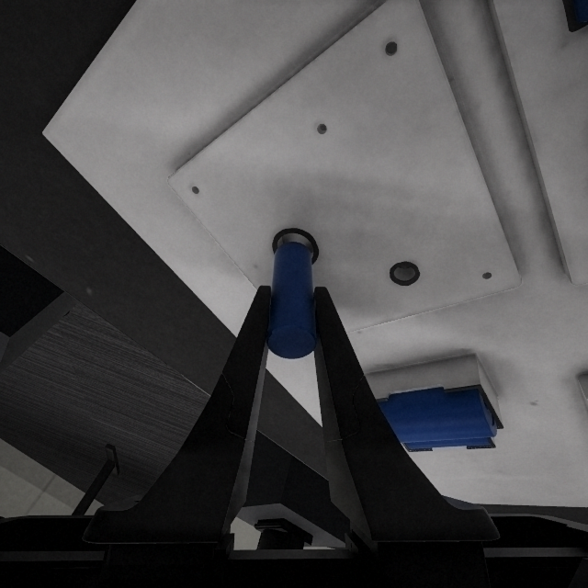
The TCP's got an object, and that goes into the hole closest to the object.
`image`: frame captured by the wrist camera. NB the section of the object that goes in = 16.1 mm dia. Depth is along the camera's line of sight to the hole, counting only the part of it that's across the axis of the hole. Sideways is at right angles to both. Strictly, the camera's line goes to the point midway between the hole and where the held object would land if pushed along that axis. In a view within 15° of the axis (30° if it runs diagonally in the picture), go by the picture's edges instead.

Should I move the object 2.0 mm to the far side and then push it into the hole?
No. Tilt the object's back end 13° left and 6° to the far side, pivoting on its leading end. Then make that move, and slide it straight in.
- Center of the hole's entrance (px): (295, 249)
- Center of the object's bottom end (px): (292, 257)
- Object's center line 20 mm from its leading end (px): (292, 285)
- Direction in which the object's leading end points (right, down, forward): [0.00, -0.64, 0.77]
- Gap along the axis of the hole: 8.3 mm
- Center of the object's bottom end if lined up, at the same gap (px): (290, 259)
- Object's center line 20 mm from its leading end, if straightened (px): (279, 285)
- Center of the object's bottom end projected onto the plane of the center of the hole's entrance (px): (297, 246)
